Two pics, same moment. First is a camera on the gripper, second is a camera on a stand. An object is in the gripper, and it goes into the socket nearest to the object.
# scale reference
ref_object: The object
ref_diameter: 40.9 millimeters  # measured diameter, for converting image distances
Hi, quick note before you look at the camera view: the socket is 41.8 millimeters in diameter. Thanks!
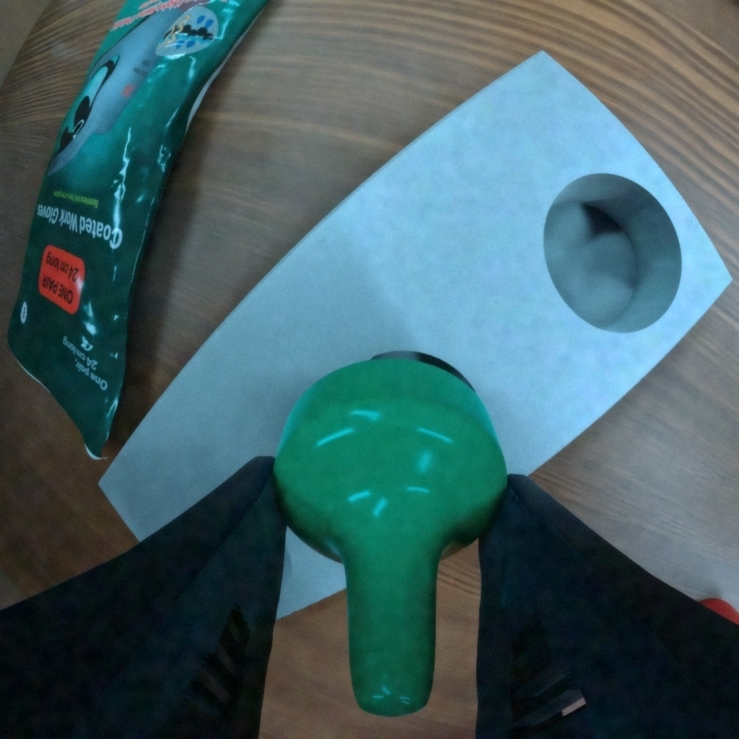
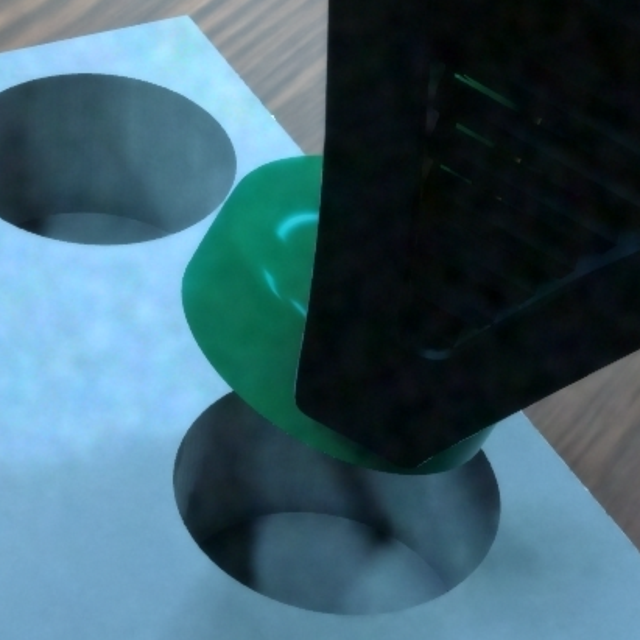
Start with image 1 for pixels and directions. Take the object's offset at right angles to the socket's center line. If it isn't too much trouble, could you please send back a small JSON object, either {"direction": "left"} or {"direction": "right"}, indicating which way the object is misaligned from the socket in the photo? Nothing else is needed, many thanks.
{"direction": "left"}
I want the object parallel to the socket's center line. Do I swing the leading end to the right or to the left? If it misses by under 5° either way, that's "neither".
Right
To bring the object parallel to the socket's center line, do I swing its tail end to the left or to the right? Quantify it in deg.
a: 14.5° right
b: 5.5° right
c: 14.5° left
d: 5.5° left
c
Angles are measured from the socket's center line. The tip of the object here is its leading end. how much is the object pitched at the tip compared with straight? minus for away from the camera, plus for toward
+14.7°
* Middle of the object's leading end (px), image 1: [388, 454]
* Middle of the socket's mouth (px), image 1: [403, 432]
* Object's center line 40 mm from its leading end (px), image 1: [390, 656]
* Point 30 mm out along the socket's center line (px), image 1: [384, 482]
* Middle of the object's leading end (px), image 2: [337, 350]
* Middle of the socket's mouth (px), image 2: [338, 485]
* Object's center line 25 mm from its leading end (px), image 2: [438, 191]
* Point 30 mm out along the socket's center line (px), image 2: [370, 310]
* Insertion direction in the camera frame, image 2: [-0.13, 0.74, 0.66]
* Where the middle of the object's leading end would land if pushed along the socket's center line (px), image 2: [315, 482]
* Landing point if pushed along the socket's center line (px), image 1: [402, 422]
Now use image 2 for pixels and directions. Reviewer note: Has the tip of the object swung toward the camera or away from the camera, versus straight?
The tip has swung 8.0° toward the camera.
